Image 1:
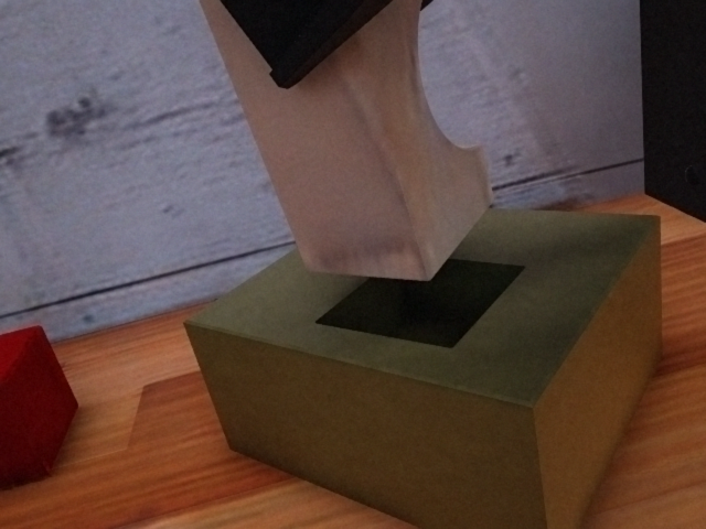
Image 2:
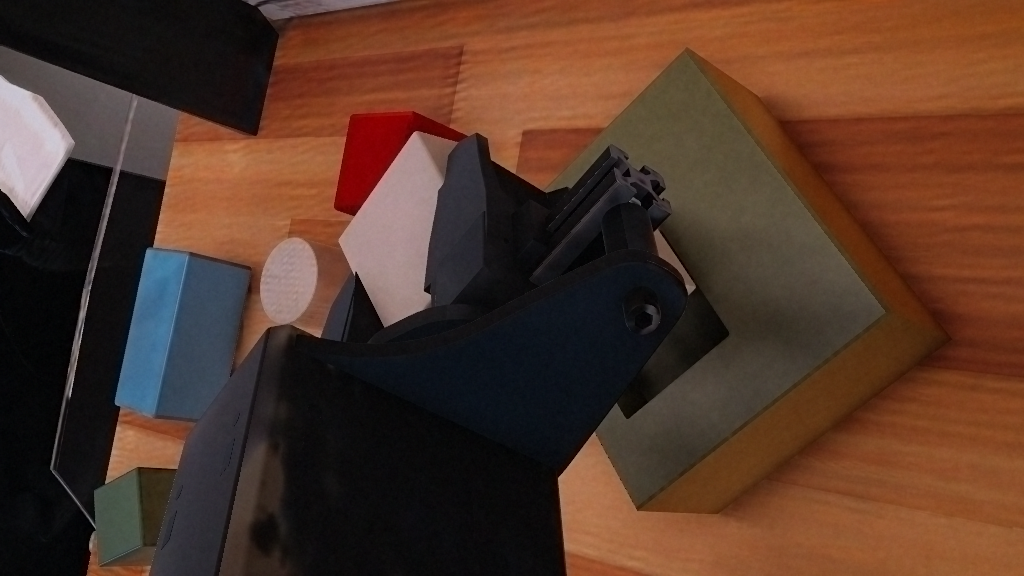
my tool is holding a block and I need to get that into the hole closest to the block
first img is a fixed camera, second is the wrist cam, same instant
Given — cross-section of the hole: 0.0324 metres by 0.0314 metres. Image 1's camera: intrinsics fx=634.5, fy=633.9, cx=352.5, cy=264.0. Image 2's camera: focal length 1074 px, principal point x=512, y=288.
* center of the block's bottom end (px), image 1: x=401, y=237
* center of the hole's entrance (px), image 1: x=421, y=294
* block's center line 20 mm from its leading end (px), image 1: x=373, y=149
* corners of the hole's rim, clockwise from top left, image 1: x=313, y=322, x=399, y=253, x=526, y=266, x=450, y=350
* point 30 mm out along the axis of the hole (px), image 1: x=394, y=152
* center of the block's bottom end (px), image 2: x=622, y=283
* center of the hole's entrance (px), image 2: x=642, y=324
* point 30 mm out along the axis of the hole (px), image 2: x=565, y=302
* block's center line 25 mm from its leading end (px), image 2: x=543, y=270
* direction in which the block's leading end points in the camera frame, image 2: [0.72, 0.11, 0.68]
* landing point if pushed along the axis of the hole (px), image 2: x=646, y=291
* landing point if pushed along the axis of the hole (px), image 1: x=410, y=279

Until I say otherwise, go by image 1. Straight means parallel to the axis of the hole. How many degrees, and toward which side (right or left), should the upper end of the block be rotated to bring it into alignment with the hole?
6° to the right

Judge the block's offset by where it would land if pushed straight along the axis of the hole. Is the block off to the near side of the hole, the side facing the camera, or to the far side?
far

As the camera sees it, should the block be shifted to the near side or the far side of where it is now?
the near side

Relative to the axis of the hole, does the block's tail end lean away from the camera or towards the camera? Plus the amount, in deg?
6 degrees towards

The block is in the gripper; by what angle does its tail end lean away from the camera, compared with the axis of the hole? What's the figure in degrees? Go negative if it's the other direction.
-6
